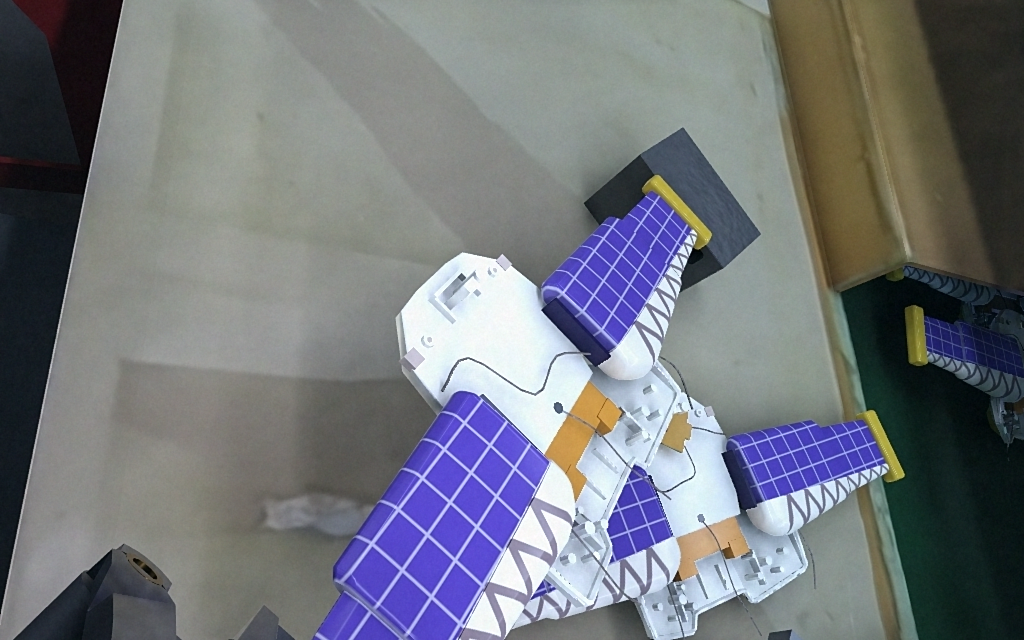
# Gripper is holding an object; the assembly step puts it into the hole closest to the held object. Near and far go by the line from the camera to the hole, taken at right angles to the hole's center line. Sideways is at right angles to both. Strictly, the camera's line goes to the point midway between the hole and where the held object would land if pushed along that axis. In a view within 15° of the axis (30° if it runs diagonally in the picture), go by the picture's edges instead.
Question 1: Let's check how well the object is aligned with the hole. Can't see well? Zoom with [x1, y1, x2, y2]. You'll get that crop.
[410, 60, 760, 410]
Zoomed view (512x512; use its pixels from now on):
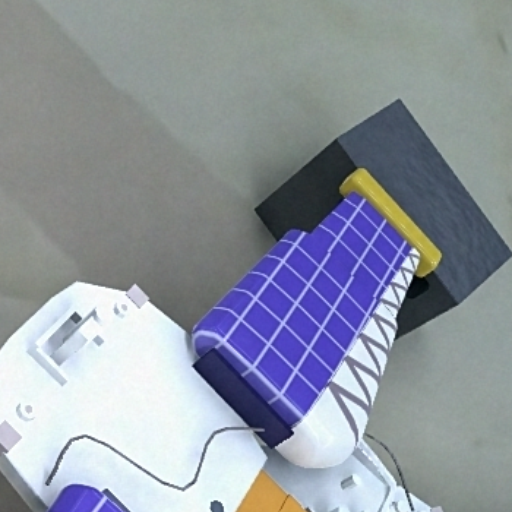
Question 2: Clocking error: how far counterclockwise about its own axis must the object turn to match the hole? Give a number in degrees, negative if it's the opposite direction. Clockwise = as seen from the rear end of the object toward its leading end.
-1
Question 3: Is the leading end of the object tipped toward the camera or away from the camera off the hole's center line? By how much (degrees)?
12° away
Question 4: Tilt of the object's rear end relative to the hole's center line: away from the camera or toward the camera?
toward
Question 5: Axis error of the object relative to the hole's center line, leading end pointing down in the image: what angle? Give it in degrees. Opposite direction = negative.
-10
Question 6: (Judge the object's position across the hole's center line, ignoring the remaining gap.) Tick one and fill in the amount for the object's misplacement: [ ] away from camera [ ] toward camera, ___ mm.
Toward camera, 17.1 mm
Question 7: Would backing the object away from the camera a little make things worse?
No
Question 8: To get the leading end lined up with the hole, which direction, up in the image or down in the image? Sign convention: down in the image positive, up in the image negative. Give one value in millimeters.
5.0
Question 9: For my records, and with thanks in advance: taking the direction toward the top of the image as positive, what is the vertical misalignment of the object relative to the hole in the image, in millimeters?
+5.0 mm
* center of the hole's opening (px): (383, 243)
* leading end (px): (394, 216)
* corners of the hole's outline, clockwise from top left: (336, 201), (357, 185), (432, 287), (409, 301)
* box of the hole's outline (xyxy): [336, 185, 432, 301]
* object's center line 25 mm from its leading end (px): (374, 249)
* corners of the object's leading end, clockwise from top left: (345, 178), (362, 164), (444, 254), (426, 267)
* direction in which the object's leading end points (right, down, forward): [0.43, -0.53, 0.73]
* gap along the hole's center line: 7.5 mm
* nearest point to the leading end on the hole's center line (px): (372, 252)
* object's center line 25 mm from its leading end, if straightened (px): (353, 247)
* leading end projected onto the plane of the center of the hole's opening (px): (406, 207)
